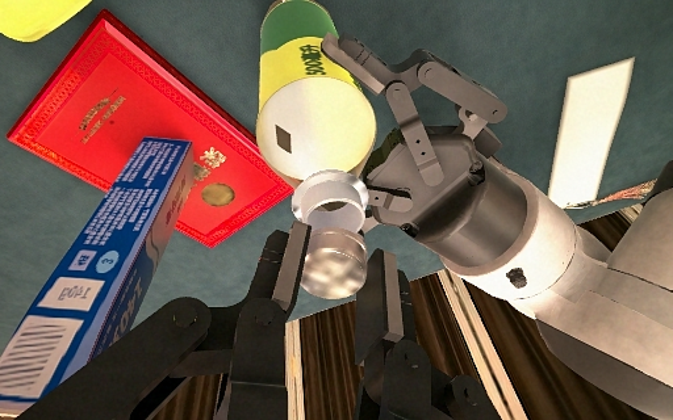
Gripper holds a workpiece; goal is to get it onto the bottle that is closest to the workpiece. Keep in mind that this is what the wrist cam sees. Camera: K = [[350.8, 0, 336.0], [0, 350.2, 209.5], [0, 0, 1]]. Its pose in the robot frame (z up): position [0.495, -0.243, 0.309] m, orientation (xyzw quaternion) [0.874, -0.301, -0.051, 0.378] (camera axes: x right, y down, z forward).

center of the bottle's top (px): (334, 222)
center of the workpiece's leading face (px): (332, 253)
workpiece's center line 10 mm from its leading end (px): (331, 271)
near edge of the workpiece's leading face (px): (328, 226)
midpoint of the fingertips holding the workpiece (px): (334, 264)
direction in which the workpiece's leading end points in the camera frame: [0.04, -0.57, 0.82]
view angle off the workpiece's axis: 42 deg
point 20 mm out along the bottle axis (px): (341, 263)
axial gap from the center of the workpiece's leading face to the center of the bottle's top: 5 mm
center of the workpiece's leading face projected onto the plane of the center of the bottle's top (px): (330, 243)
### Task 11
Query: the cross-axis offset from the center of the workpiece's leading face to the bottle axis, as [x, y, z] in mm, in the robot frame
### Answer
[8.5, 9.7, 0.0]
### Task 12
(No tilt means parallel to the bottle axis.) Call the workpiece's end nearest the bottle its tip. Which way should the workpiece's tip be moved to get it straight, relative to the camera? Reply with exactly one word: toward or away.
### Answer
toward
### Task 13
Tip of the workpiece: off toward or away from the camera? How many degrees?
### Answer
Away, 11°
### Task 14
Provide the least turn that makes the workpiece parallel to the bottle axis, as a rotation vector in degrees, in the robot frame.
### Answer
[14, 3, 0]
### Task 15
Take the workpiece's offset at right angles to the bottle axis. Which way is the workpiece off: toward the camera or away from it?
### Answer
Away from the camera, 13 mm.
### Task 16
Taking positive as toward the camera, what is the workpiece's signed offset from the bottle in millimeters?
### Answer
-13 mm
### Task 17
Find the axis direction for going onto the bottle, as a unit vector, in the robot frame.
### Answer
[0.00, 0.00, -1.00]
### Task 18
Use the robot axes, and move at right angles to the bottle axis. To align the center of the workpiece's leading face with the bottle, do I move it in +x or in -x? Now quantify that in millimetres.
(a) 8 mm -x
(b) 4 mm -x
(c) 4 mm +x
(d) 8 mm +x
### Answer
d
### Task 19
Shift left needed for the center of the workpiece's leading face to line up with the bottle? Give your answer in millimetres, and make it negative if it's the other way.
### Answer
-3
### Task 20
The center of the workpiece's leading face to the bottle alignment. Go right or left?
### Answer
right
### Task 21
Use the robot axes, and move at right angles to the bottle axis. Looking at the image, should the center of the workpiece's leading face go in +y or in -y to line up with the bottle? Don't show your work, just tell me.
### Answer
+y
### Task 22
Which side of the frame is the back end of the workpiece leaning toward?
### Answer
Left
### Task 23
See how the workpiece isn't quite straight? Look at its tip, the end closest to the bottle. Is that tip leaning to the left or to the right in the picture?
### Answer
Right
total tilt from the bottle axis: 14 deg
